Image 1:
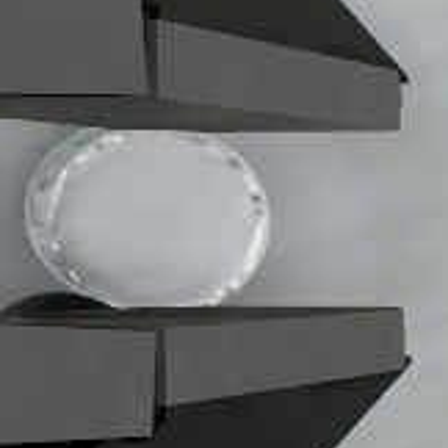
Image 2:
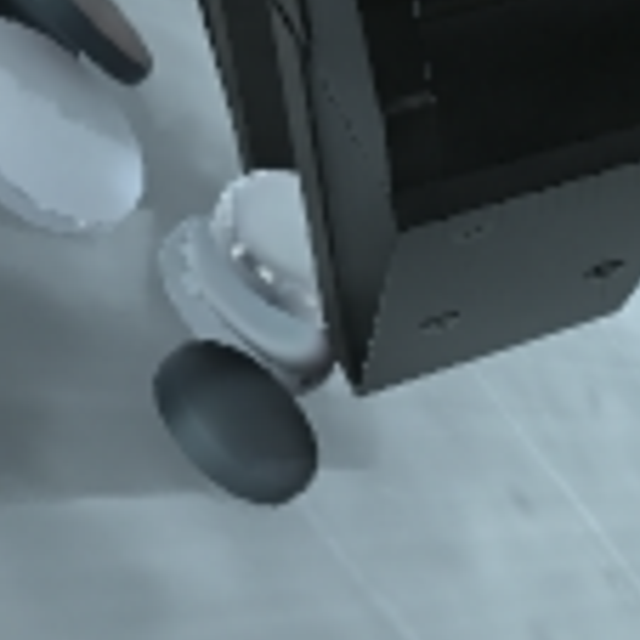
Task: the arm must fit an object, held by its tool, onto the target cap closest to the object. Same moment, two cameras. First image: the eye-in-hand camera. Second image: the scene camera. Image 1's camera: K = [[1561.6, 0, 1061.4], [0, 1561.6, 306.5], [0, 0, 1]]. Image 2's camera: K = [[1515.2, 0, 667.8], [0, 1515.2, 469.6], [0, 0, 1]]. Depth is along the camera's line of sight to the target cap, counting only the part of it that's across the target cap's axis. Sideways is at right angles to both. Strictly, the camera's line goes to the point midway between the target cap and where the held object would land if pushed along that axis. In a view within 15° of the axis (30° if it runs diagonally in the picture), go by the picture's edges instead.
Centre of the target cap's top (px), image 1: (139, 215)
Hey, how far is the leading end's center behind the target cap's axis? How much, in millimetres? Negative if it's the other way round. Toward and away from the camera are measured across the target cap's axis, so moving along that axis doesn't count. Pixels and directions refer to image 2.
0.7
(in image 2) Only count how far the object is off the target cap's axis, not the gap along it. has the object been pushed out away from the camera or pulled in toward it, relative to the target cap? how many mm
pushed out away from the camera, 0.7 mm
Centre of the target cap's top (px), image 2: (264, 294)
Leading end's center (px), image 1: (163, 220)
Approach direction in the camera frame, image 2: [-0.76, 0.55, 0.34]
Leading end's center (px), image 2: (313, 259)
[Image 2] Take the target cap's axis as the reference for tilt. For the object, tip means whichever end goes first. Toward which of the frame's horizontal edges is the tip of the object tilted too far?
Toward the bottom edge
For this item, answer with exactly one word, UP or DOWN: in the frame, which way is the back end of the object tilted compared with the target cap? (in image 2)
UP
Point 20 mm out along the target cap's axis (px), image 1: (194, 237)
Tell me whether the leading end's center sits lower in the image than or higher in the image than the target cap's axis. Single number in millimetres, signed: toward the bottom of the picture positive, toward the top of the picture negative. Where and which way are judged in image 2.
0.5
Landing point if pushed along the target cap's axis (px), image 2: (271, 296)
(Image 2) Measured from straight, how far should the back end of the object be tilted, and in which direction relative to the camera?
10°, away from the camera
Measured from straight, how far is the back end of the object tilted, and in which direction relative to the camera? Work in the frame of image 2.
10°, toward the camera
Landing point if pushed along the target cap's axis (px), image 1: (148, 214)
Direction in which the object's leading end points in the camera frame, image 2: [-0.54, 0.65, 0.54]
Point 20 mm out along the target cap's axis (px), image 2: (416, 159)
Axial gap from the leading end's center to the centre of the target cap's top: 5.7 mm
